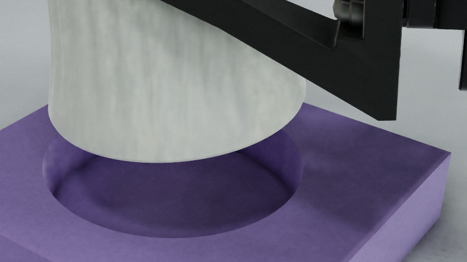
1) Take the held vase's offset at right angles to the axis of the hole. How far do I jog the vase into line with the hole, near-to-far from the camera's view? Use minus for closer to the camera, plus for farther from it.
-4.1 mm

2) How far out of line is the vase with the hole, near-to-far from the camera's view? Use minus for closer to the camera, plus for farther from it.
+4.1 mm

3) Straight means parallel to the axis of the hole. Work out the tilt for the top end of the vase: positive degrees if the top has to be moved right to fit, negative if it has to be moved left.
+5°

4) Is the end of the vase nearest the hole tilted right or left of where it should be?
right

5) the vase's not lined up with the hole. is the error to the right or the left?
to the right

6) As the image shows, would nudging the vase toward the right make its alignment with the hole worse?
Yes
